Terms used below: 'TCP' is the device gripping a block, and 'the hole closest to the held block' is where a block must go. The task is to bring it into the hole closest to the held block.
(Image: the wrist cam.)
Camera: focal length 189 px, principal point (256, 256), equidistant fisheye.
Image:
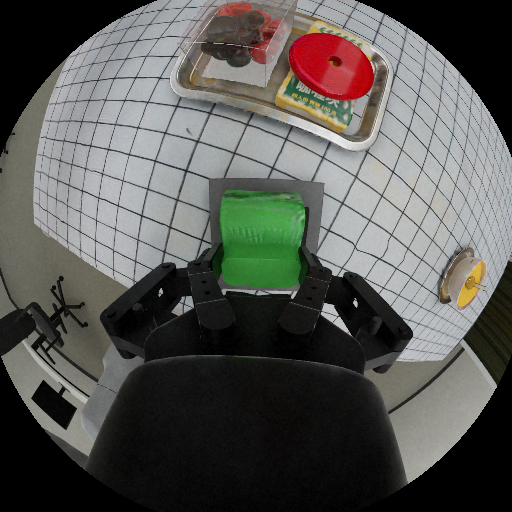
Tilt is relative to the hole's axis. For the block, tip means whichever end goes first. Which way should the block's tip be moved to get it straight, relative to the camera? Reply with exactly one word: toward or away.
away
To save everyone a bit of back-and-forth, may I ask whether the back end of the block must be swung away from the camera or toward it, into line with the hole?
Toward
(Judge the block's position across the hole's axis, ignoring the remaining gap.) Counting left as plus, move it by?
-12 mm
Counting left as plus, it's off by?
12 mm
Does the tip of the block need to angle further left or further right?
Further left
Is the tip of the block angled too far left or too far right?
Too far right
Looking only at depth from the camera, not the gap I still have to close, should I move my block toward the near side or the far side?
Toward the far side.
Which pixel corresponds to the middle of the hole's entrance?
(274, 237)
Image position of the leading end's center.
(260, 222)
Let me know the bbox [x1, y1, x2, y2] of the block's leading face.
[225, 189, 298, 251]
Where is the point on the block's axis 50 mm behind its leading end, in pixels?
(259, 253)
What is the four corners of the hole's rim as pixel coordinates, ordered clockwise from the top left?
(241, 203), (309, 206), (302, 267), (241, 265)
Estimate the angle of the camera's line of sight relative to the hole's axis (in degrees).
18.3°
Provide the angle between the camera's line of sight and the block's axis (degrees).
26.5°
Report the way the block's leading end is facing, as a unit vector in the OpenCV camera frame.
[0.04, -0.60, 0.80]
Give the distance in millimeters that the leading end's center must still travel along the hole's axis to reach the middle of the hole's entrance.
Can't tell exactly at this size: about 4 to 25 mm. A closer look would settle it.
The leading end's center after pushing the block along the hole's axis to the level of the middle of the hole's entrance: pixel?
(261, 219)
